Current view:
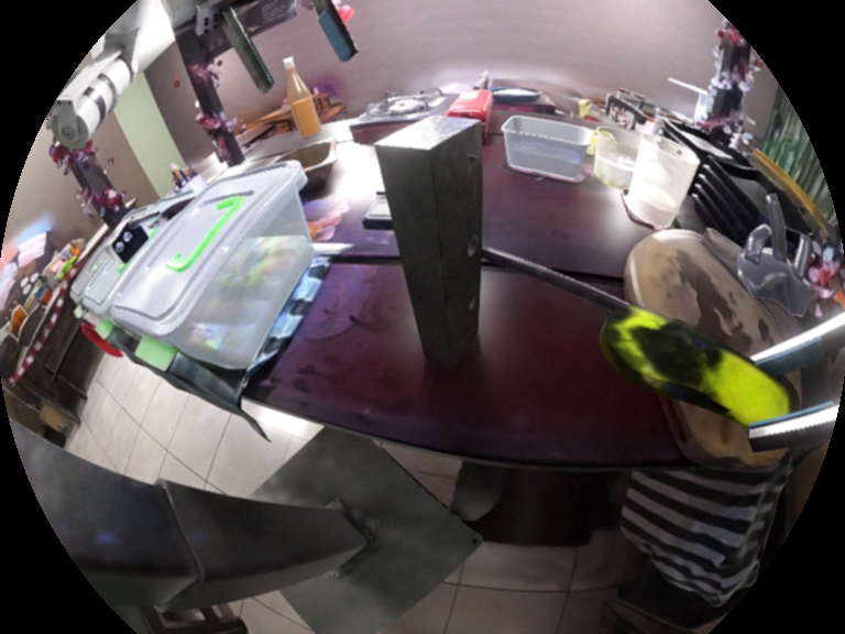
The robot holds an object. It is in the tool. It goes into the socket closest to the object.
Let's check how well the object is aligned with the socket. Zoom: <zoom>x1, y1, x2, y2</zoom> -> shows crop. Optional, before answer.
<zoom>420, 210, 540, 330</zoom>
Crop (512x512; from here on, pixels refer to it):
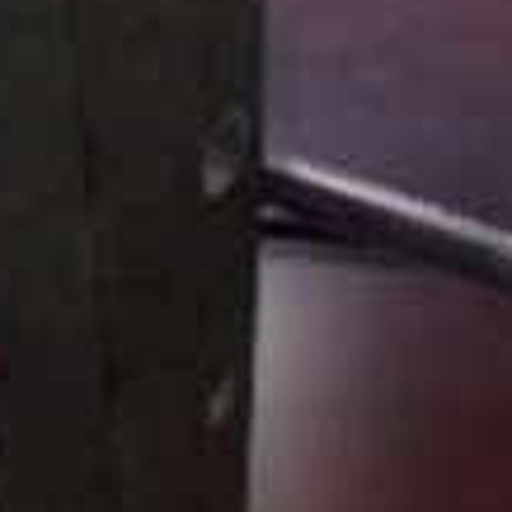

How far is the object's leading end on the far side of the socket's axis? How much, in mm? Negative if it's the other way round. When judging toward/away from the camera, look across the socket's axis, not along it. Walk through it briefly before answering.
Leading end at (267,178), socket at (226,154)
Gap along the axis ≈ 6.7 mm
Pushed straight in, it lands at (226,164)
Its miss has a component of 3.6 px farther from the camera
Scale that way ≈ 2.41 px/mm
Offset = 3.6 / 2.41 = 1.5 mm
Answer: 1.5

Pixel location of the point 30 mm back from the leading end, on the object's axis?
(459,245)

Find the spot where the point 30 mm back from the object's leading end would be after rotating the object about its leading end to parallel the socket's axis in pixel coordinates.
(459,250)

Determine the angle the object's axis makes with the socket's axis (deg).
3°
